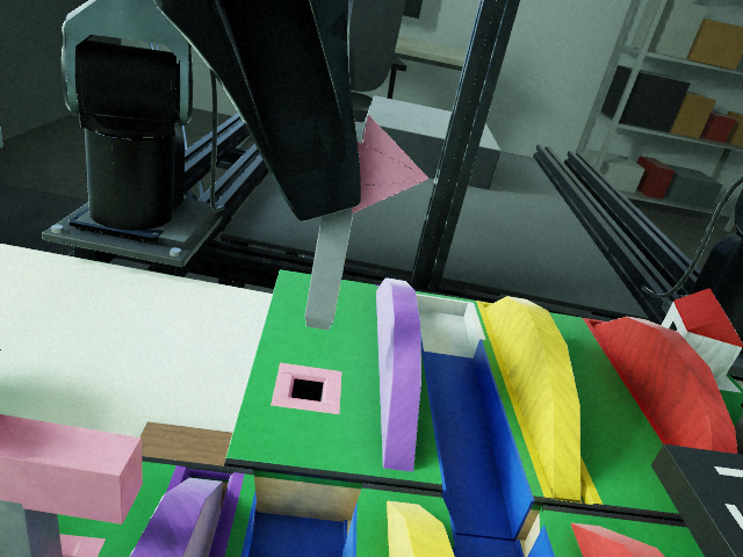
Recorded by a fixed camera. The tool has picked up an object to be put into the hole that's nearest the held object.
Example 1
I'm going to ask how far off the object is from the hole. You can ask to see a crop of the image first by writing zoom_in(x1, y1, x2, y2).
zoom_in(190, 210, 410, 430)
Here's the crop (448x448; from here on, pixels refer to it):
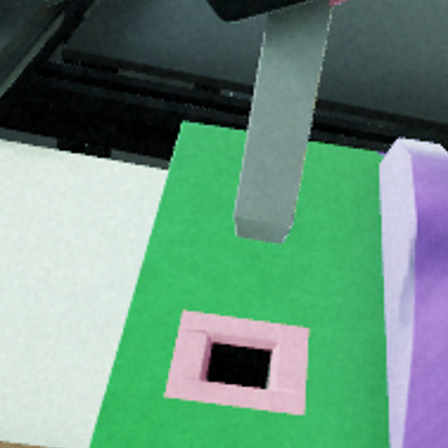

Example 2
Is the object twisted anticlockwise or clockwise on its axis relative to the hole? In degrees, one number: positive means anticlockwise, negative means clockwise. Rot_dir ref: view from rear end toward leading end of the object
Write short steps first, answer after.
Across its leading end, its midline runs from (236, 229) to (285, 238)
Matched to the hole, that would run from (236, 230) to (285, 237)
So it's rolled about 1° clockwise
So: -1

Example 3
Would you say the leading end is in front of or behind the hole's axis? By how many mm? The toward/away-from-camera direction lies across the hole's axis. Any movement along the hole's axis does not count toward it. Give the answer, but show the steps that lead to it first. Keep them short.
Leading end at (260, 234), hole at (240, 360)
Gap along the axis ≈ 25.7 mm
Pushed straight in, it lands at (241, 349)
Its miss has a component of 10.9 px away from the viewer
Scale that way ≈ 3.59 px/mm
Offset = 10.9 / 3.59 = 3.0 mm
So: Behind, 3.0 mm

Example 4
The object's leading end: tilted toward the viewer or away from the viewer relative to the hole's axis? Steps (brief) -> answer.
If it were straight, the object would be seen about 56° from end-on
It's seen about 70° from end-on
Its rear end leans 70 - 56 = 14° away from the viewer, so its leading end points toward the viewer
So: Toward

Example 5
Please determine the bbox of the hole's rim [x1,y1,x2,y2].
[202, 333, 277, 388]

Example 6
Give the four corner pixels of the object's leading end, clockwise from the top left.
(238, 222), (286, 230), (284, 246), (234, 238)

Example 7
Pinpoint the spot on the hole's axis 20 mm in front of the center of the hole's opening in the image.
(256, 271)

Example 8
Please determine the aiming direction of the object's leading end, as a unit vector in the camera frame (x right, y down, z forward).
[-0.19, 0.95, 0.24]

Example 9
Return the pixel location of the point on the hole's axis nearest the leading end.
(260, 244)
